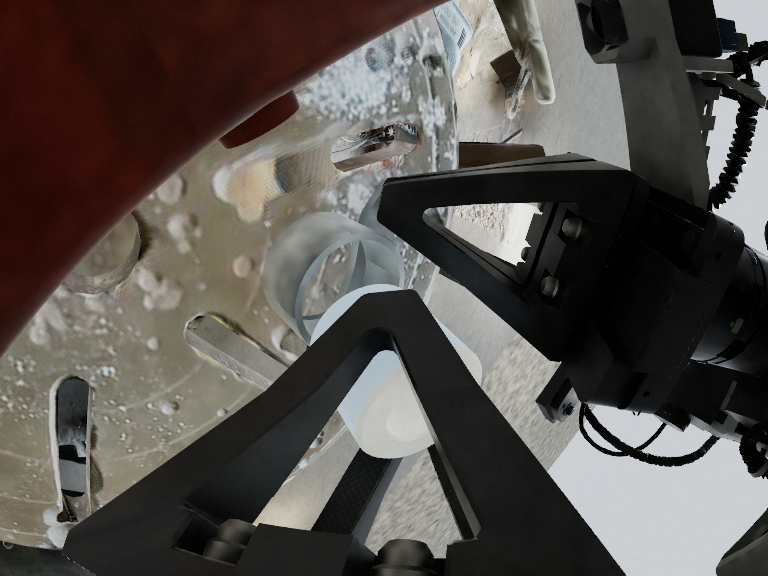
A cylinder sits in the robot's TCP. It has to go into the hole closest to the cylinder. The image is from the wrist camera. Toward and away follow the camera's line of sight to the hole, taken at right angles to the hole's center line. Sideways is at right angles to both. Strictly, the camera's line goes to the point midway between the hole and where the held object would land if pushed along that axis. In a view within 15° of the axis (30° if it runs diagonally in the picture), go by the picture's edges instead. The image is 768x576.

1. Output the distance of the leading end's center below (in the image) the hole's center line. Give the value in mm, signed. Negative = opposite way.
7.1
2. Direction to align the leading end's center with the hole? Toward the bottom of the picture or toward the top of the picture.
Up
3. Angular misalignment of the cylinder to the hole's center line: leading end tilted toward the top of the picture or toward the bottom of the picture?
Up
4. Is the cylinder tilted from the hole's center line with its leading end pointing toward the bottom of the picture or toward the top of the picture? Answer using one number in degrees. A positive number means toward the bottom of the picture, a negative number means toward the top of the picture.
-8
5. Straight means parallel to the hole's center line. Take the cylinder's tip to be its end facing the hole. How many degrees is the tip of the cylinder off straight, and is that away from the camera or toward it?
6°, away from the camera
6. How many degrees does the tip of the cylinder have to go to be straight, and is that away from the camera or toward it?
6°, toward the camera
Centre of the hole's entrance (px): (354, 296)
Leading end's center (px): (365, 335)
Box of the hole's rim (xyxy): [301, 240, 399, 347]
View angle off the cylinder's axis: 44°
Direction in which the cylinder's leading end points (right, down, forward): [-0.47, -0.46, 0.76]
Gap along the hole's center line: 9.6 mm
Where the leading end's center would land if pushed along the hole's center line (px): (346, 320)
